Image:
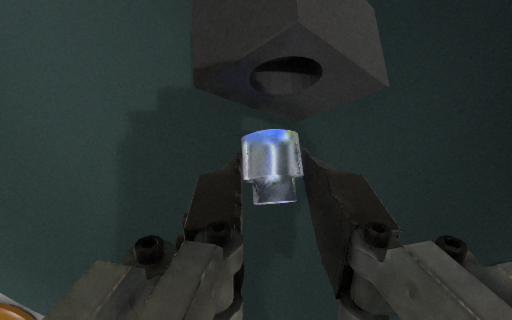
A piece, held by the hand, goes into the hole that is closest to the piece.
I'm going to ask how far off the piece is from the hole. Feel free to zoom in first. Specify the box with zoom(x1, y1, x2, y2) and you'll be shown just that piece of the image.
zoom(170, 0, 410, 240)
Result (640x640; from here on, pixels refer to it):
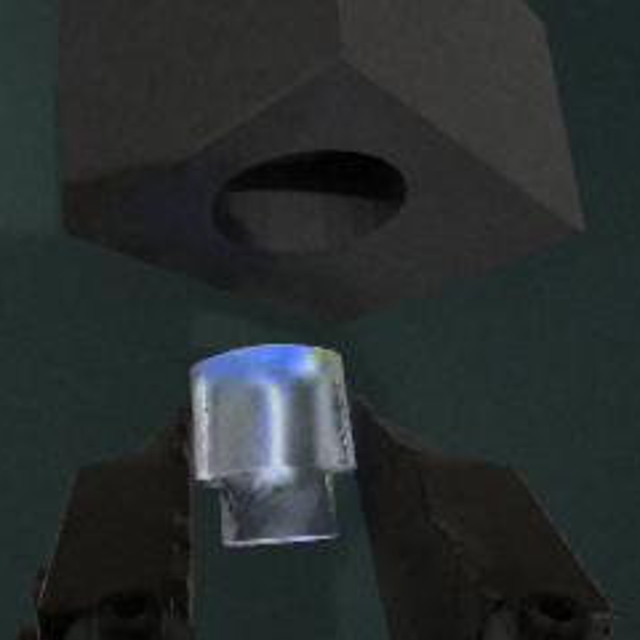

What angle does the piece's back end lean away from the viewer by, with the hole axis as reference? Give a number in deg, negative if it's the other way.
4.7

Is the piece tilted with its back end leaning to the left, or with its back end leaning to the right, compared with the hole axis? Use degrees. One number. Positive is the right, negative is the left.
-0.3

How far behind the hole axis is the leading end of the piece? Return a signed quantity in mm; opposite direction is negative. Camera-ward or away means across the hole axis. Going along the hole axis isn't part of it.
8

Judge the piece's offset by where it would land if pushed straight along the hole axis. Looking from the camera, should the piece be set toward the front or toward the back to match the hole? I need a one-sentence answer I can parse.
It should be set toward the front.
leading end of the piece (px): (265, 360)
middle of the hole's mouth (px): (308, 206)
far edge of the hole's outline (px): (309, 250)
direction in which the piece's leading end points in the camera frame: [-0.08, -0.98, 0.18]
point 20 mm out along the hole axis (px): (322, 338)
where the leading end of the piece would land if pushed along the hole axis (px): (254, 238)
